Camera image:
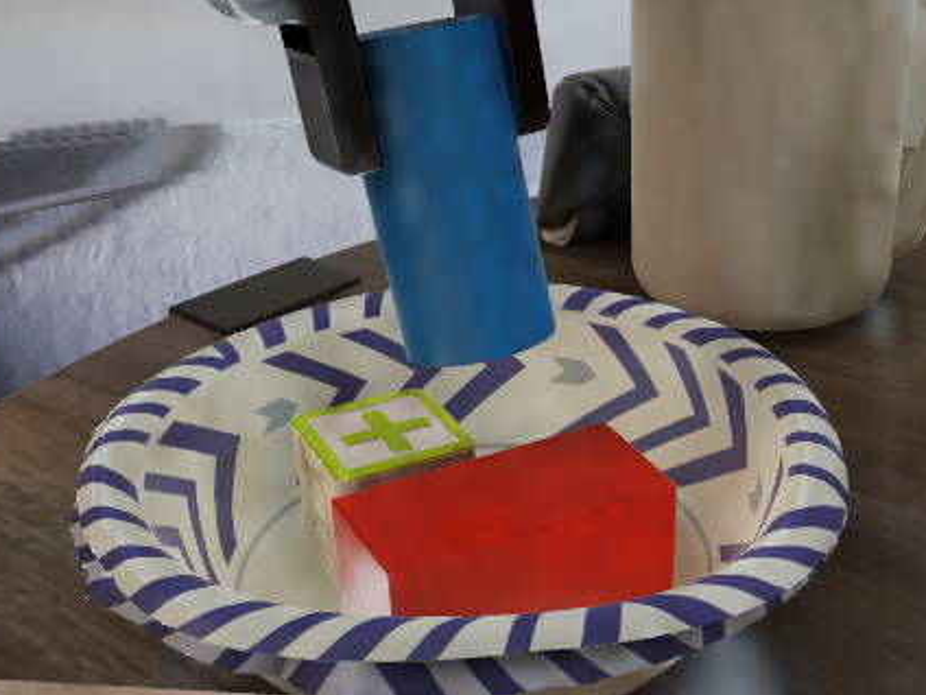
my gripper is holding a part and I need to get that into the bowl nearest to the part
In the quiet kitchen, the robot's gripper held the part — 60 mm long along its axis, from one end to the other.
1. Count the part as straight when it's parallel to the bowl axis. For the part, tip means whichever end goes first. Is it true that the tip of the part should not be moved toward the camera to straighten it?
Yes
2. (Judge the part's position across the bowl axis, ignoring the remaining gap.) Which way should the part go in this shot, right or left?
It should go left.
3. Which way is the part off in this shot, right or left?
It's off to the right.
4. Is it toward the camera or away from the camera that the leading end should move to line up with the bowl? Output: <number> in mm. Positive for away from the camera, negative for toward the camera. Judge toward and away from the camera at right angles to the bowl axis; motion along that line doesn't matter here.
-2
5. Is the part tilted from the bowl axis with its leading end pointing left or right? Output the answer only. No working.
Right
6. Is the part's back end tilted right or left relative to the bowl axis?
Left
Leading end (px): [482, 343]
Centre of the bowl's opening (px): [475, 431]
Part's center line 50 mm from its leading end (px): [423, 83]
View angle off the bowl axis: 60 deg
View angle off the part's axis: 75 deg
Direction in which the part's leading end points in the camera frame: [0.16, 0.92, 0.35]
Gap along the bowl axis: 19 mm
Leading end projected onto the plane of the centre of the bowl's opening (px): [486, 426]
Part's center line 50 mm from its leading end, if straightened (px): [468, 88]
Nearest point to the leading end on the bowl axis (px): [470, 347]
